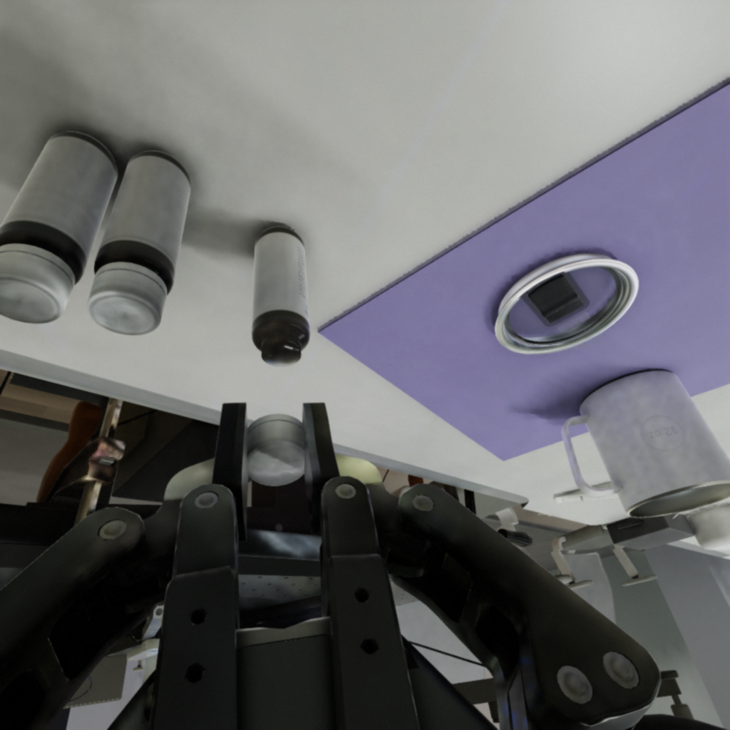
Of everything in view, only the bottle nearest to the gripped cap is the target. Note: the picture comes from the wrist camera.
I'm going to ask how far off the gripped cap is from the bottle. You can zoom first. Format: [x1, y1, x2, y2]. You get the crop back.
[170, 280, 380, 490]
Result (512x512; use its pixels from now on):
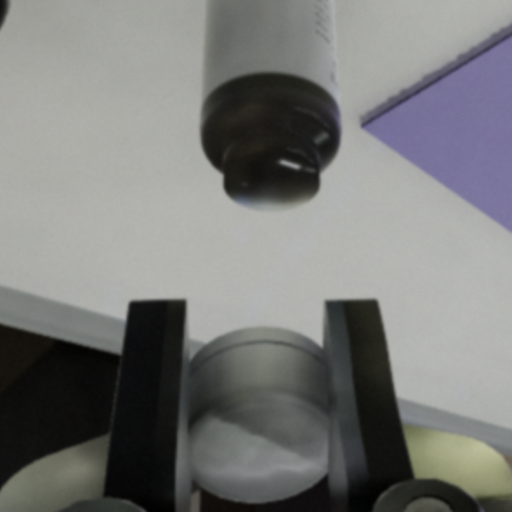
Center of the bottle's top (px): (272, 184)
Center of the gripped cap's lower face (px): (260, 382)
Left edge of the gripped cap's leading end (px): (183, 386)
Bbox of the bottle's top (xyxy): [222, 154, 320, 211]
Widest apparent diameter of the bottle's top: 98 px
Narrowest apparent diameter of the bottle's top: 58 px
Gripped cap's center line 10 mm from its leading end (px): (261, 432)
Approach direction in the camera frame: [-0.12, -0.82, 0.57]
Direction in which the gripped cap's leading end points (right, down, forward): [-0.18, -0.56, 0.81]
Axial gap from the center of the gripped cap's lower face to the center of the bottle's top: 38 mm
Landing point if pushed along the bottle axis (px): (258, 170)

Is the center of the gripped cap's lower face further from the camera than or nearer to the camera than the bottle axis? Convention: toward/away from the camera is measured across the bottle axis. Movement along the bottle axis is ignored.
Nearer

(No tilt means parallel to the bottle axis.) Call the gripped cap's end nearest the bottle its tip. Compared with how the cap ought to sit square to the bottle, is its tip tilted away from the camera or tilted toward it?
Away from the camera

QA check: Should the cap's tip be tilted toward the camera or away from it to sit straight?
The tip should be tilted 21° toward the camera.

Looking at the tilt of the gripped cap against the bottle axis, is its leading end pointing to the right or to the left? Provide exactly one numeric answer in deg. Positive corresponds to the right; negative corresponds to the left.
-1

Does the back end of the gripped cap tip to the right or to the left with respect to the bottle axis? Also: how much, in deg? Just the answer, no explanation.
Right, 1°
